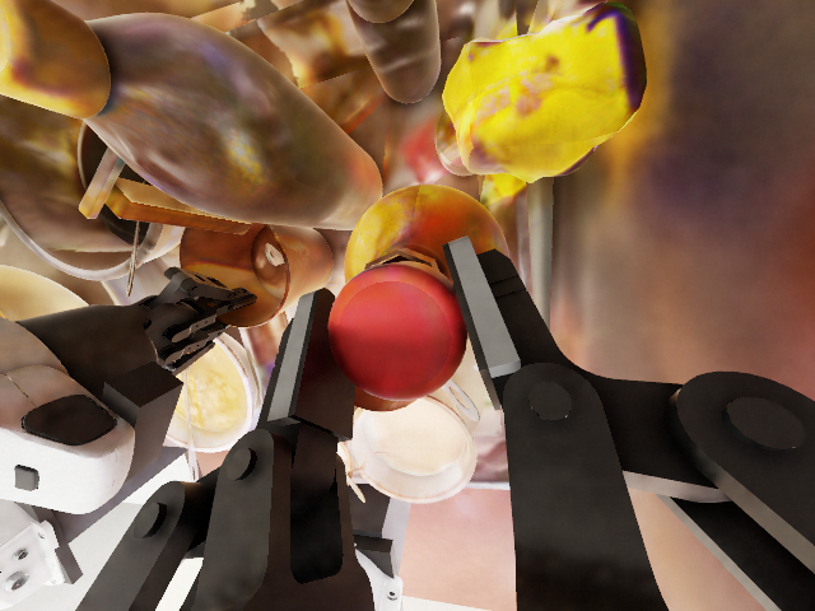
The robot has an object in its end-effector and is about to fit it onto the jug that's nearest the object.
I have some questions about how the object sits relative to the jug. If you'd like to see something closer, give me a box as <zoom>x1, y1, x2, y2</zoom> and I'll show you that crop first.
<zoom>290, 210, 510, 430</zoom>
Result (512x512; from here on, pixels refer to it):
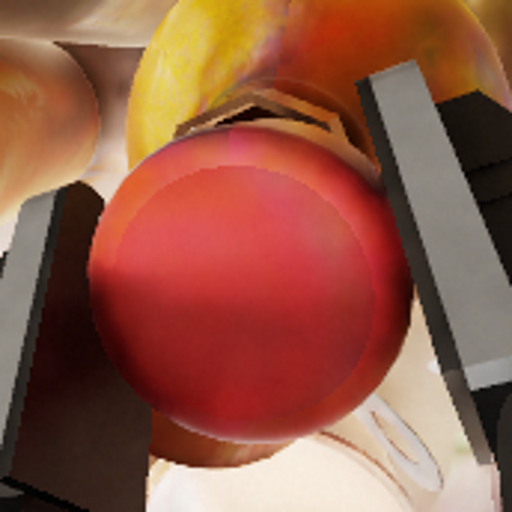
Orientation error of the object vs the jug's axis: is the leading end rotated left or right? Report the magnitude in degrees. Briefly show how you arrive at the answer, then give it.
Leading end at (274, 248)
20 mm back along its center line: (244, 292)
If it were straight, that would be at (240, 300)
The difference has a component of 4.4 px right
At about 9.14 px/mm, that's 4.4 / 9.14 = 0.5 mm
Its tail end leans asin(0.5 / 20) = 1° that way, so its leading end points left
=> 1° left
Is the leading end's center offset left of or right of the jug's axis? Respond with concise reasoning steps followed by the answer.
Leading end at (274, 248), jug at (253, 199)
Gap along the axis ≈ 4.2 mm
Pushed straight on, it lands at (279, 240)
Its miss has a component of 25.6 px right
Scale that way ≈ 6.82 px/mm
Offset = 25.6 / 6.82 = 3.8 mm
=> Right
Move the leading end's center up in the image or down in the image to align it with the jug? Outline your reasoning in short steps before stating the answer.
Leading end at (274, 248), jug at (253, 199)
Gap along the axis ≈ 4.2 mm
Pushed straight on, it lands at (279, 240)
Its miss has a component of 40.3 px down in the image
Scale that way ≈ 6.7 px/mm
Offset = 40.3 / 6.7 = 6.0 mm
=> Up
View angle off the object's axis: 16°
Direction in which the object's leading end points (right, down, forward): [0.16, -0.19, 0.97]
